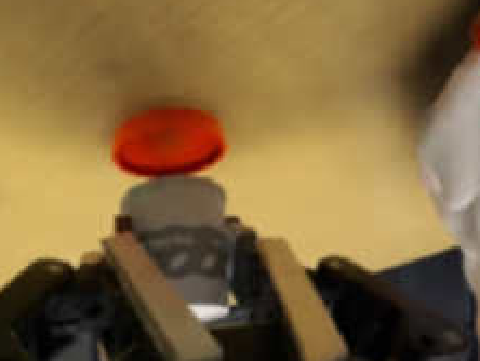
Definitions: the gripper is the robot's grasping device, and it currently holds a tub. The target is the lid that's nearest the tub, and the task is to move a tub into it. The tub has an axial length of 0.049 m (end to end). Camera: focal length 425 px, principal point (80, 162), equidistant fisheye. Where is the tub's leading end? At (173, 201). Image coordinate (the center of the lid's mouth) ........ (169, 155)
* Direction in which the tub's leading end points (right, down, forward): [0.02, -0.84, 0.54]
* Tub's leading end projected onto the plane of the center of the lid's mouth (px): (169, 155)
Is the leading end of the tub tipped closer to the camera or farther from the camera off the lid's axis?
Farther
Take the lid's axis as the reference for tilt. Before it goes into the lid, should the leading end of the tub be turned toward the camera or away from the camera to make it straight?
toward
